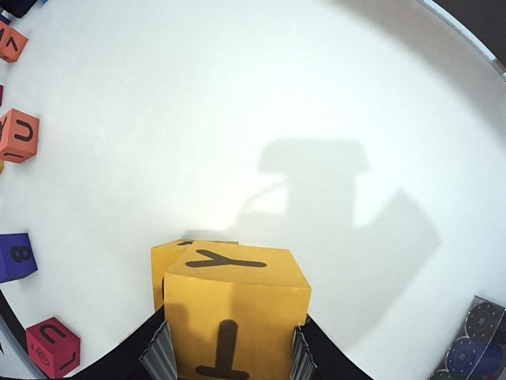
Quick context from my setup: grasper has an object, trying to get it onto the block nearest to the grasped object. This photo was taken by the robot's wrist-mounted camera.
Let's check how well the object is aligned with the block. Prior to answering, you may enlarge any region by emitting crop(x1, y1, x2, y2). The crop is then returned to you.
crop(100, 100, 380, 380)
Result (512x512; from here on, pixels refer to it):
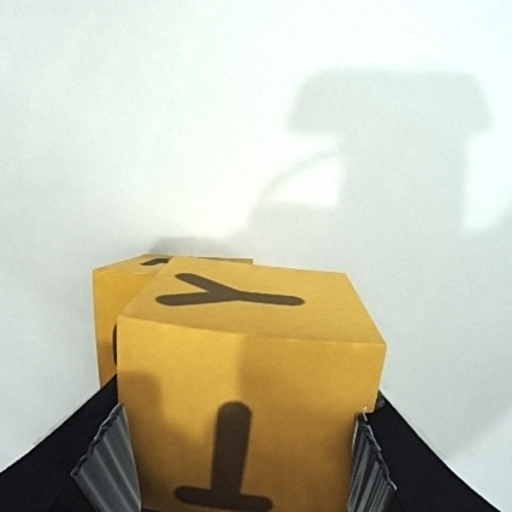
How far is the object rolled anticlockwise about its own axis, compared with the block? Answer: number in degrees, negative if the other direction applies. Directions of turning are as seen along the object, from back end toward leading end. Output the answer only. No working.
-6
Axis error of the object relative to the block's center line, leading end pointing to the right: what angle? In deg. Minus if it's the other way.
-6
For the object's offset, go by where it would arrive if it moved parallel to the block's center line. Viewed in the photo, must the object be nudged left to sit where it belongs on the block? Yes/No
Yes
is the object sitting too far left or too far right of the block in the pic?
too far right
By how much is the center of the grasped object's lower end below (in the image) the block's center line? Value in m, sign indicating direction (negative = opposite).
-0.0068
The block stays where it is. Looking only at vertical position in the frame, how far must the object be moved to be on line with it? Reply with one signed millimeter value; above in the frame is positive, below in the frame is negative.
-6.8 mm
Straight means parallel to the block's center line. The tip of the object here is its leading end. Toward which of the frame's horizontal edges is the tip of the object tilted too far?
Toward the top edge
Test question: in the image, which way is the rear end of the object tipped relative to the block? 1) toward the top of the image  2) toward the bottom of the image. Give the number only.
2
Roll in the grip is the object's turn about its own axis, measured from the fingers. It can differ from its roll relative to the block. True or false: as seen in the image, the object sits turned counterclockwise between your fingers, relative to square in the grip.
False
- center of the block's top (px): (159, 346)
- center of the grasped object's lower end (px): (252, 343)
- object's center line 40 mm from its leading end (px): (243, 418)
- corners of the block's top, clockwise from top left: (91, 268), (230, 278), (233, 418), (100, 399)
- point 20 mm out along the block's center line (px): (136, 366)
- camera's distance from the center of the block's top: 15.3 cm
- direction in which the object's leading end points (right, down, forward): [-0.01, -0.03, 1.00]
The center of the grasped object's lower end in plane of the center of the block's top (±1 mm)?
no
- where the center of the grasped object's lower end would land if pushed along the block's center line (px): (257, 333)
